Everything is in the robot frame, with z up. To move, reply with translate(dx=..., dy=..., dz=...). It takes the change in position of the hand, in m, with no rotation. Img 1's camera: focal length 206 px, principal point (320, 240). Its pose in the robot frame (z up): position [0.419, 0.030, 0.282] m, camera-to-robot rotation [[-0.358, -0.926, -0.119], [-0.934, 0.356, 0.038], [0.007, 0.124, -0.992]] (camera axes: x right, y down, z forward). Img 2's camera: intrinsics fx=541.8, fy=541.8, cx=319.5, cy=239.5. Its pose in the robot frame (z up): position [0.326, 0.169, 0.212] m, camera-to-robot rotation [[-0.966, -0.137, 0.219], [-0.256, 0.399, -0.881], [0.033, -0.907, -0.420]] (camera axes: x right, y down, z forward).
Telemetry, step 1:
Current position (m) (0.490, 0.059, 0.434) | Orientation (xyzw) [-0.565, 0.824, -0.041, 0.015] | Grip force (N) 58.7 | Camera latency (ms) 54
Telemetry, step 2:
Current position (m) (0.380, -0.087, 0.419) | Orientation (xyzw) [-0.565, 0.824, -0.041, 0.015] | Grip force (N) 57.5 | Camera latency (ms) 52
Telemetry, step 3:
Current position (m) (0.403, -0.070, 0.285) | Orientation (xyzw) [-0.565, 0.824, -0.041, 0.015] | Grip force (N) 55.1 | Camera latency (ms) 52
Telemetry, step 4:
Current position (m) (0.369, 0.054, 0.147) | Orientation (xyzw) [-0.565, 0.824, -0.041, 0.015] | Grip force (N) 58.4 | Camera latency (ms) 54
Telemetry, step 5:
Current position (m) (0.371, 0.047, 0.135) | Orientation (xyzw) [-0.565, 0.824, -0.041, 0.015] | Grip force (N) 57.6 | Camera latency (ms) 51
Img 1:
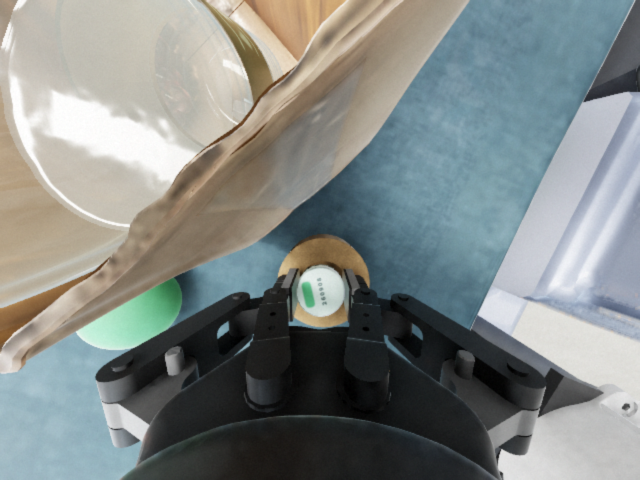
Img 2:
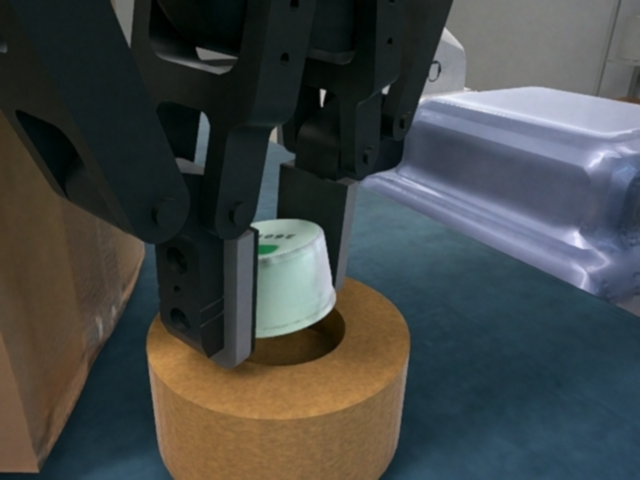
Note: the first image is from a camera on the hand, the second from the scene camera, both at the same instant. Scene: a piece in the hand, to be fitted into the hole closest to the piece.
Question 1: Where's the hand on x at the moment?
0.371
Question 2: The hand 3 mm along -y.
translate(dx=0.000, dy=-0.003, dz=0.000)
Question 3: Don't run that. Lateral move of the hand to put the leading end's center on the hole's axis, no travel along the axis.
translate(dx=-0.001, dy=-0.002, dz=0.000)
